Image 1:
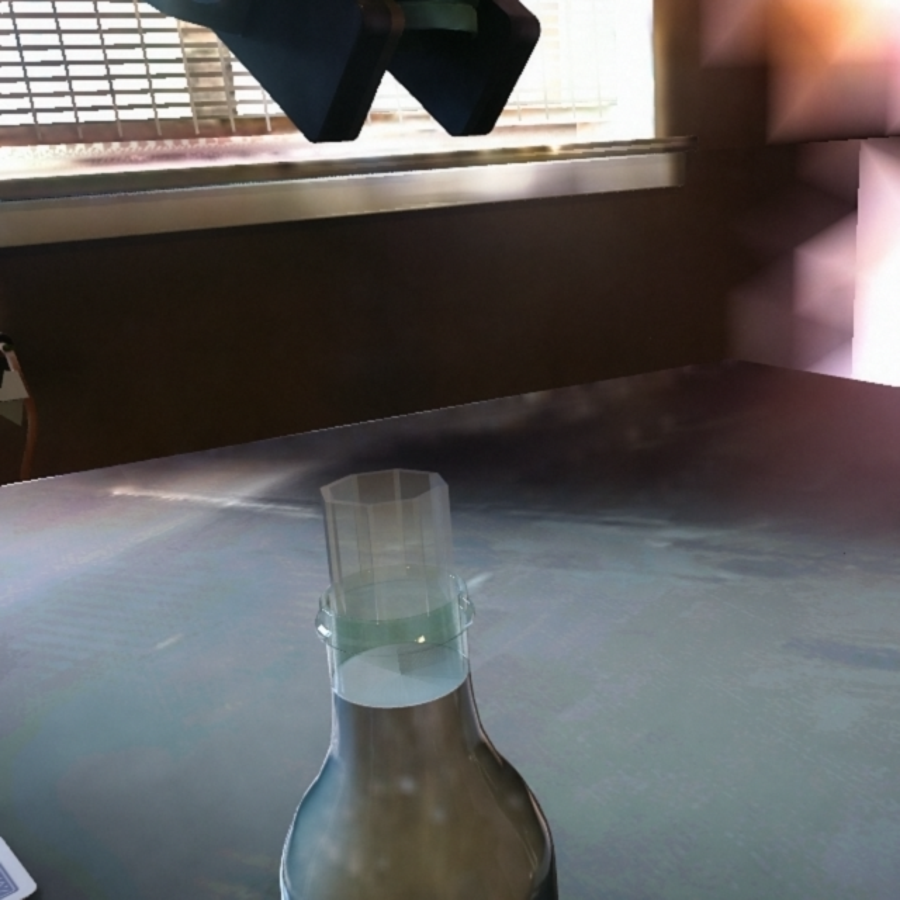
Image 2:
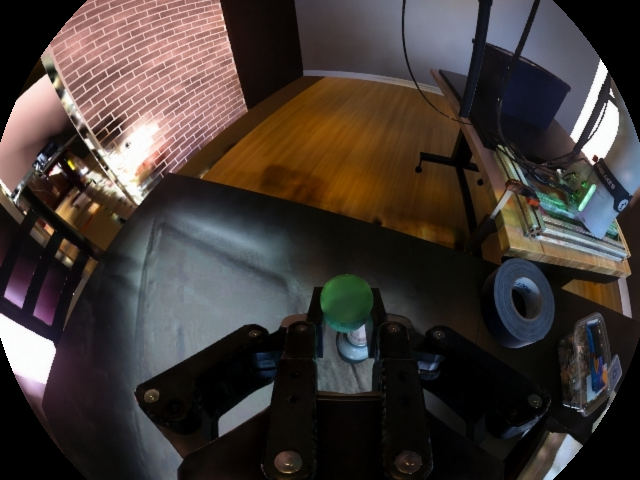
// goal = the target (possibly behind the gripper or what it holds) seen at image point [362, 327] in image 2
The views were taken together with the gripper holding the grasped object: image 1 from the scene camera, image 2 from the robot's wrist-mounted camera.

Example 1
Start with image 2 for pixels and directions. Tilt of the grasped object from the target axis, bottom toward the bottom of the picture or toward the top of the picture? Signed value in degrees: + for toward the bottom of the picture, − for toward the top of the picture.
0
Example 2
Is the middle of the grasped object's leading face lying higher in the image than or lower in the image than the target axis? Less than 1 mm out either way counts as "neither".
Lower
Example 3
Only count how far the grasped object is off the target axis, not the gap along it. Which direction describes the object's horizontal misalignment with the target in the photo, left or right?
Left
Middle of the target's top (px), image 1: (383, 486)
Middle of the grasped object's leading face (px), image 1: (396, 43)
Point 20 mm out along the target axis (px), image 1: (371, 360)
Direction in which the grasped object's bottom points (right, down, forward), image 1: [0.08, 0.96, 0.26]
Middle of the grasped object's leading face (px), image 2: (345, 310)
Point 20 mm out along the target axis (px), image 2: (364, 322)
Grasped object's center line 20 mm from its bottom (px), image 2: (346, 299)
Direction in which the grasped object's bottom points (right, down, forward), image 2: [0.08, 0.55, 0.83]
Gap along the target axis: 66.6 mm
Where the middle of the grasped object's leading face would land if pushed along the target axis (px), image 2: (344, 332)
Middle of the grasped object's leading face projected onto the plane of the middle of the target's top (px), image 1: (430, 460)
